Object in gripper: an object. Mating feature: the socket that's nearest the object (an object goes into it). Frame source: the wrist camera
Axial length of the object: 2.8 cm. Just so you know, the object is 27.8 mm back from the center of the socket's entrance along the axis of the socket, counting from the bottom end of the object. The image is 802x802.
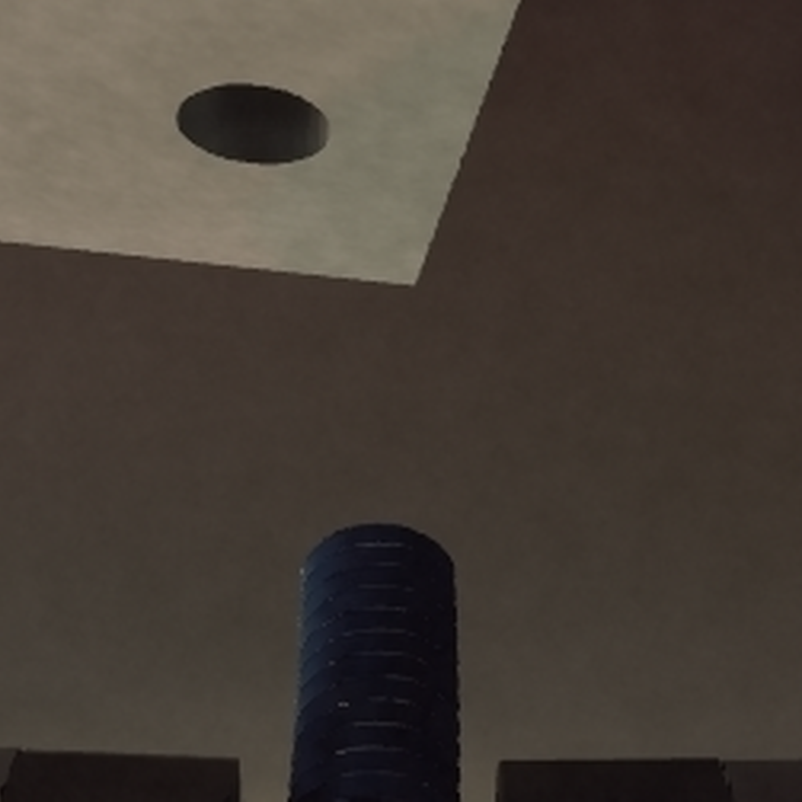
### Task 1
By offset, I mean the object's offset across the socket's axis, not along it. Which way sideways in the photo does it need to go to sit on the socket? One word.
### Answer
left
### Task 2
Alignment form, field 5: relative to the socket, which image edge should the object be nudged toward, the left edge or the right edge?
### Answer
Left edge
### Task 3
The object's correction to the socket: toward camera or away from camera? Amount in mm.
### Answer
Away from camera, 2.9 mm.
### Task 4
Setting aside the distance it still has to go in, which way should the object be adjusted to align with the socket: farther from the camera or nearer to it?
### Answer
Farther
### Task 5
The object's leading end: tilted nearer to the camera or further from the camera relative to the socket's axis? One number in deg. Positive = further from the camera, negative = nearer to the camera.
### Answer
23
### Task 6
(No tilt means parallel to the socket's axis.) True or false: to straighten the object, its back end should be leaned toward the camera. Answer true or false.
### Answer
false
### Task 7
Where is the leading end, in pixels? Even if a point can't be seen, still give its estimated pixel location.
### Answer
(378, 568)
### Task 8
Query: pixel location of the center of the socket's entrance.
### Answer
(254, 125)
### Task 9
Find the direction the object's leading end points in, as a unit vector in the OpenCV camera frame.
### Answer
[0.05, -0.51, 0.86]
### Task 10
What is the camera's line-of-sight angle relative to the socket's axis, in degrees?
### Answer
59°
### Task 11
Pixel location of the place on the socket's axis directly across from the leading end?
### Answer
(212, 576)
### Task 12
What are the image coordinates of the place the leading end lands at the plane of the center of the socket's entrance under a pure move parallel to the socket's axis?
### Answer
(397, 110)
